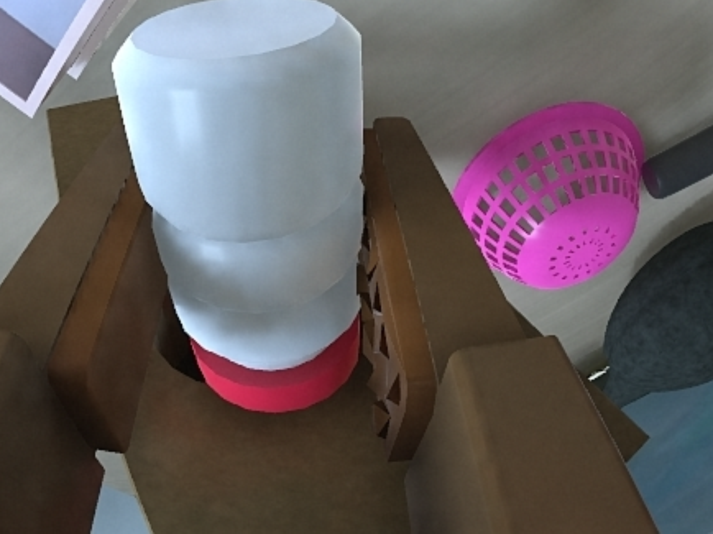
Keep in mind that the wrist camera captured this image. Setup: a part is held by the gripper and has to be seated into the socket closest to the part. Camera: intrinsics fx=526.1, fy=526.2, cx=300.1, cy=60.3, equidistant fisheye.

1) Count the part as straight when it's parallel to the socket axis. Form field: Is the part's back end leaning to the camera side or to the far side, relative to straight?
The back end leans 6° to the far side.

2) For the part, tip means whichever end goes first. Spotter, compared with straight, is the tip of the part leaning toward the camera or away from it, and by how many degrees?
Toward the camera, 6°

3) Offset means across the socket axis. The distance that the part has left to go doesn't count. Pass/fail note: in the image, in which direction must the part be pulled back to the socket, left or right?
Left

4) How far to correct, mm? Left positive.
6.2 mm

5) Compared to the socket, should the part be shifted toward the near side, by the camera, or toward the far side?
Toward the far side, 9.0 mm.

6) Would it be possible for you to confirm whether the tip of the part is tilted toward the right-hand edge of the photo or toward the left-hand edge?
It is tilted toward the right-hand edge.

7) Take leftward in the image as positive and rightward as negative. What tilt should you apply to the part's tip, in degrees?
6°

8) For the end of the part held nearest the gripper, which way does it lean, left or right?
left
